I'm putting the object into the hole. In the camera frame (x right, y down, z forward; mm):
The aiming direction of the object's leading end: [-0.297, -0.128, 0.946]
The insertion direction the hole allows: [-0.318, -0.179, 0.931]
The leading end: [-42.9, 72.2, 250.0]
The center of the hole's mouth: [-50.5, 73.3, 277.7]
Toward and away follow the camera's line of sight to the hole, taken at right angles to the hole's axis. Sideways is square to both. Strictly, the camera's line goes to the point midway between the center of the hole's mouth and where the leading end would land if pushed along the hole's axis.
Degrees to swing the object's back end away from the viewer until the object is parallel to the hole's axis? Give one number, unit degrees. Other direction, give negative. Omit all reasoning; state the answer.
+3
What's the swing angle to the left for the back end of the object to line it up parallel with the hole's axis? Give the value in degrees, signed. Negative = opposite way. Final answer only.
0
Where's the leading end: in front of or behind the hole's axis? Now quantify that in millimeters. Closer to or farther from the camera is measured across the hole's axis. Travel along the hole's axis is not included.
6.4 mm in front
